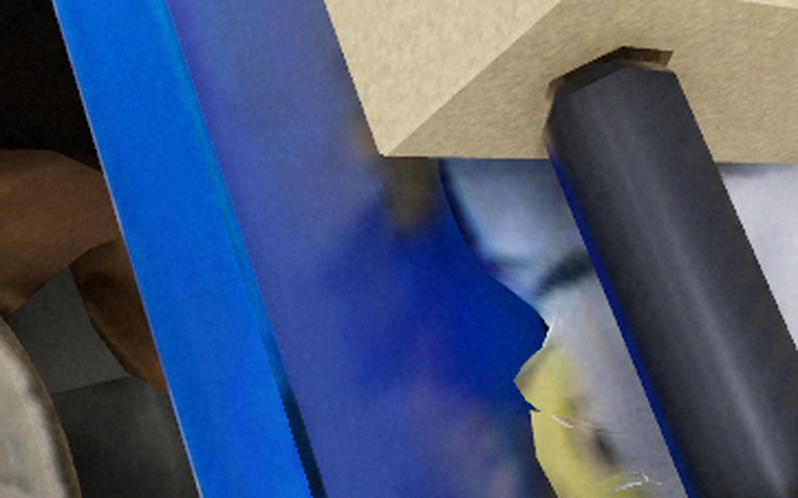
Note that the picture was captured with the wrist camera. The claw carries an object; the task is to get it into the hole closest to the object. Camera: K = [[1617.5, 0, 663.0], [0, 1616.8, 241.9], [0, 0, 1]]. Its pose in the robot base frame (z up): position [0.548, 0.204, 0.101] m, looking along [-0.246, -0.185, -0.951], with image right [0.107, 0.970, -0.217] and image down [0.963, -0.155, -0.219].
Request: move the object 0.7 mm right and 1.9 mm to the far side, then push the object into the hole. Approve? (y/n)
Yes. It's already straight, so go ahead.

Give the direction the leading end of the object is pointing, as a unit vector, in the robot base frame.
[-0.96, -0.28, -0.01]

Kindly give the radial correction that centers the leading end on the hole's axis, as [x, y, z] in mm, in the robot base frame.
[-0.1, 0.4, -2.0]

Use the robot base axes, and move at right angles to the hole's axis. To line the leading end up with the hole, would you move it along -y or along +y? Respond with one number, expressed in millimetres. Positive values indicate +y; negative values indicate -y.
0.4

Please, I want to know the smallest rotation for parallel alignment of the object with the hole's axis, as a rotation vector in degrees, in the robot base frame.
[0, 0, -1]

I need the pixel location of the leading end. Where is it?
[601, 89]

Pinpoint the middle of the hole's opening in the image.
[605, 84]

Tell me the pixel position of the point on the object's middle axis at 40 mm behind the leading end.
[737, 410]

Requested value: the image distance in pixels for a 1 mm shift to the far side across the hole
3.4

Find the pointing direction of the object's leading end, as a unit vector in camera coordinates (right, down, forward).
[-0.37, -0.88, 0.30]

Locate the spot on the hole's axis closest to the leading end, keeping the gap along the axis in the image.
[608, 93]

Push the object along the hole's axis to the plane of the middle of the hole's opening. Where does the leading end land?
[597, 80]
